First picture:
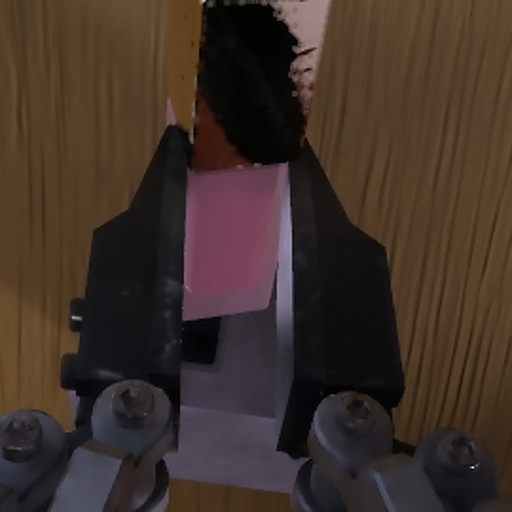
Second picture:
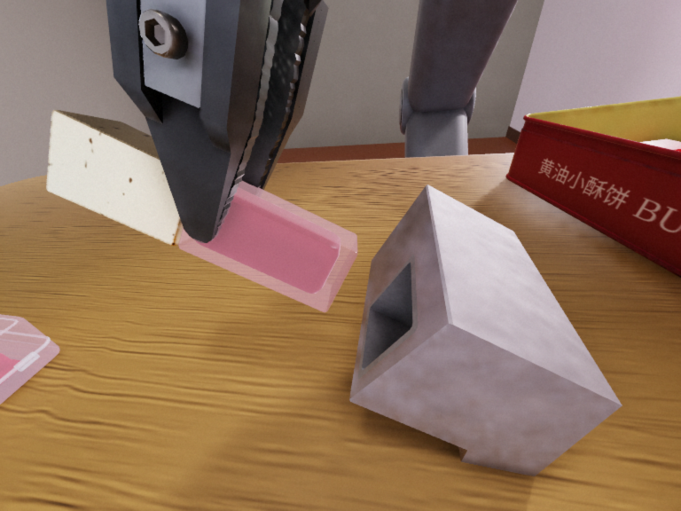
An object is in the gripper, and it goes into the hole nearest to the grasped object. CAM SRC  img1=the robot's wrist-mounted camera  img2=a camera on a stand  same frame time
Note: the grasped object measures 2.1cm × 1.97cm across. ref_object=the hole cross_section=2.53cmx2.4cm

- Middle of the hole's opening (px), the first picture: (170, 310)
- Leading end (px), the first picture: (213, 277)
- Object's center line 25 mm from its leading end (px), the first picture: (222, 202)
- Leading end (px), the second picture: (343, 271)
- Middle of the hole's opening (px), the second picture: (386, 315)
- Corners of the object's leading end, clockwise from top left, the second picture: (358, 234), (359, 253), (326, 315), (332, 285)
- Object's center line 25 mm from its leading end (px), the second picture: (269, 237)
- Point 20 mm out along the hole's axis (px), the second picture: (324, 286)
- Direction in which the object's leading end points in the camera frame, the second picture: [0.90, 0.42, 0.10]
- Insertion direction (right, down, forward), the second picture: [0.89, 0.43, 0.12]
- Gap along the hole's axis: 1.6 cm
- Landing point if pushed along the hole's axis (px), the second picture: (387, 292)
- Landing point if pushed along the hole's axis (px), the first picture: (209, 315)
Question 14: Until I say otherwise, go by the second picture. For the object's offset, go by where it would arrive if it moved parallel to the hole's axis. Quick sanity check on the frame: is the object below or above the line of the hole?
Above
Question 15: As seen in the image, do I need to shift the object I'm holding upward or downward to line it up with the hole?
downward
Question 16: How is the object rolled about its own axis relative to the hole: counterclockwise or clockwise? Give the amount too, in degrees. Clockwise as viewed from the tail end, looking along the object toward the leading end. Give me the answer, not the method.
20 deg counterclockwise
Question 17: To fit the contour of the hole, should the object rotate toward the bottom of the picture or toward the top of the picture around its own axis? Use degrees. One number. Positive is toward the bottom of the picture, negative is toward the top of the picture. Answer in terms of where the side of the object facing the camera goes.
20
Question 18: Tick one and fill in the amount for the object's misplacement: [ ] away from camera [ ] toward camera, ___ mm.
Away from camera, 7 mm
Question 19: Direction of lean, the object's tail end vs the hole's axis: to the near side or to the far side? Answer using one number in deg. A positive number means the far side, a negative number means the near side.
1
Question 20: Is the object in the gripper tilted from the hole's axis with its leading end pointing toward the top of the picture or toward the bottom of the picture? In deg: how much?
1 deg up
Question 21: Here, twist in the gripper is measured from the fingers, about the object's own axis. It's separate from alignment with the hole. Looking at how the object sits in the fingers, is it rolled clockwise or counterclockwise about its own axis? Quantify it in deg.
13 deg counterclockwise
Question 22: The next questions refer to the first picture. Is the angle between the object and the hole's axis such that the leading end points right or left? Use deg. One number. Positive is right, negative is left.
0
